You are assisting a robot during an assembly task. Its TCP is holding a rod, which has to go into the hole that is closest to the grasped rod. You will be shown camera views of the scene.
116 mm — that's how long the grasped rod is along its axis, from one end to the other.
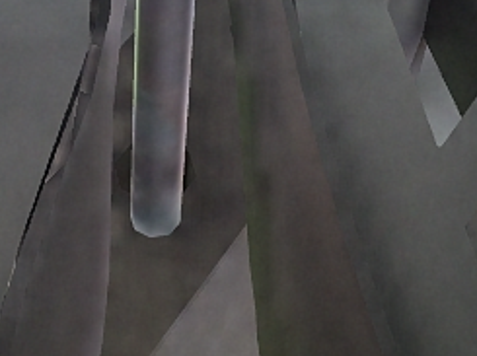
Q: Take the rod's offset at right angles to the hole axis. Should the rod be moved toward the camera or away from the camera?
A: away from the camera
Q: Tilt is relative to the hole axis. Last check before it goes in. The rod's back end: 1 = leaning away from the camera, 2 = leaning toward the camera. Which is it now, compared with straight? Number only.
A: 1
